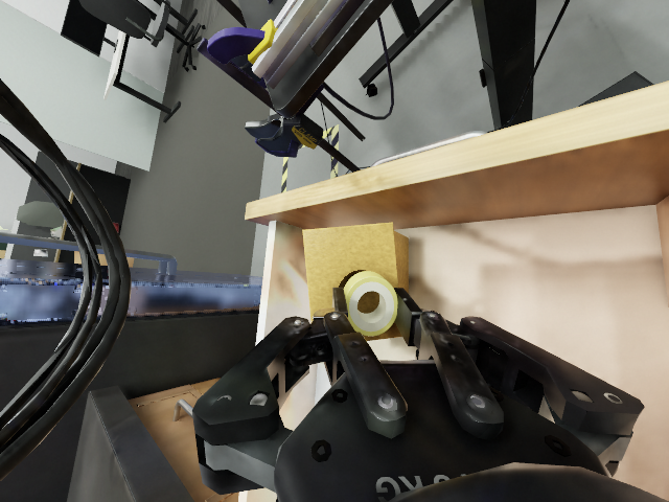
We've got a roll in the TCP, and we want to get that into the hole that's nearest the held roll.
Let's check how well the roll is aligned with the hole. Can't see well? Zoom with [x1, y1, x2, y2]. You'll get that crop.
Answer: [300, 240, 420, 360]
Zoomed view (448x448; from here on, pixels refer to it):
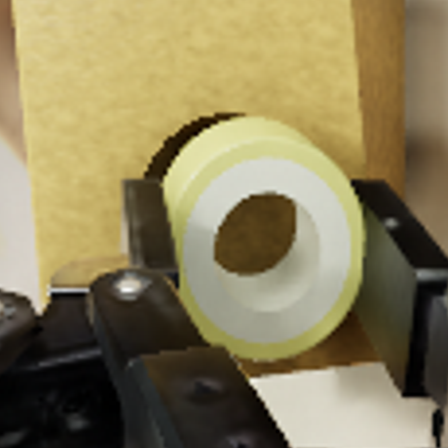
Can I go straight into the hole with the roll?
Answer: No. Swing the roll's tail end 8.3° toward the top of the picture, pivoting on its leading end. Move the roll 2.4 mm left and 1.6 mm toward the bottom of the picture. Then slide it straight in.
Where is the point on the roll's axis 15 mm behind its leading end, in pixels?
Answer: [265, 251]
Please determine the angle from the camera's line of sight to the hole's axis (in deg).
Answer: 16.1°
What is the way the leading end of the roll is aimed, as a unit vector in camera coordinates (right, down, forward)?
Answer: [-0.06, -0.15, 0.99]
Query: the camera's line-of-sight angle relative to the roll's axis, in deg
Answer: 22.8°
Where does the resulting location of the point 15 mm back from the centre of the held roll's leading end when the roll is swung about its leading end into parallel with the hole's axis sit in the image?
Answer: [266, 239]
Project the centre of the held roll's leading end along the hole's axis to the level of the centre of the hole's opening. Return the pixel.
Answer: [243, 216]
